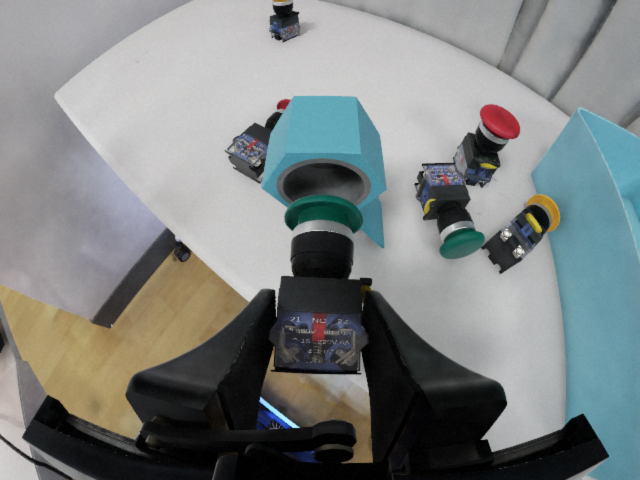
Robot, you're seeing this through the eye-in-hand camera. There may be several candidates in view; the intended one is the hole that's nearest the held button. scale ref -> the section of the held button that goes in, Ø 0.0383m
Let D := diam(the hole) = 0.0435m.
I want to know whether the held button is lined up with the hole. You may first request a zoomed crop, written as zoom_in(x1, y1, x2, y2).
zoom_in(170, 130, 480, 440)
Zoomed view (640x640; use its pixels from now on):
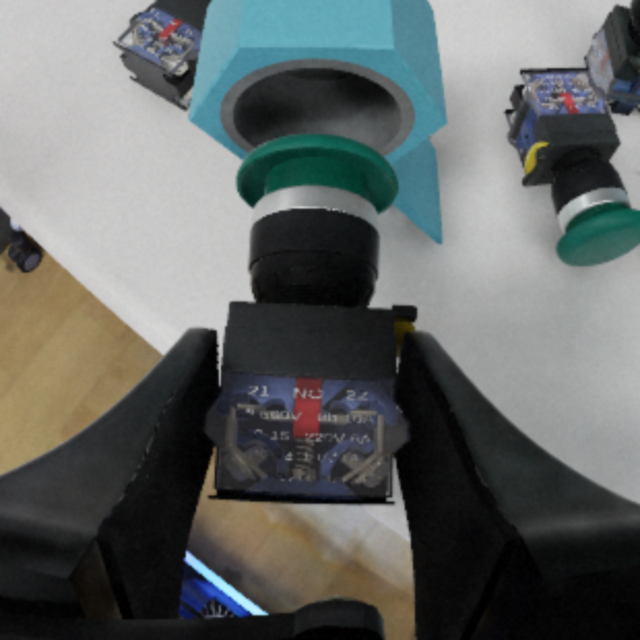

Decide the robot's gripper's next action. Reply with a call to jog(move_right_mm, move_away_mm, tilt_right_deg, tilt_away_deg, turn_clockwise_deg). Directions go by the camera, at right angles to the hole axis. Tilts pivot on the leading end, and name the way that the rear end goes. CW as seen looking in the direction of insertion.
jog(-0.4, 3.4, 1, 1, 0)

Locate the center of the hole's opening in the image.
(317, 121)

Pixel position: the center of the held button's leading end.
(317, 169)

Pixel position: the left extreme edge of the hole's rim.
(233, 120)

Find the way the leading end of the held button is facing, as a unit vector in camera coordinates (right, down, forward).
[0.05, -0.90, 0.43]

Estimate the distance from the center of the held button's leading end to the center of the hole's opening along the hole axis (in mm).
16.3 mm

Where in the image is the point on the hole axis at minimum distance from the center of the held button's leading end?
(315, 176)

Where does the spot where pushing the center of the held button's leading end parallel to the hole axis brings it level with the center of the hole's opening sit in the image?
(318, 114)

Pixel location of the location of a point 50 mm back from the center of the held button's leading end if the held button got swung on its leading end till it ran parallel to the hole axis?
(311, 379)
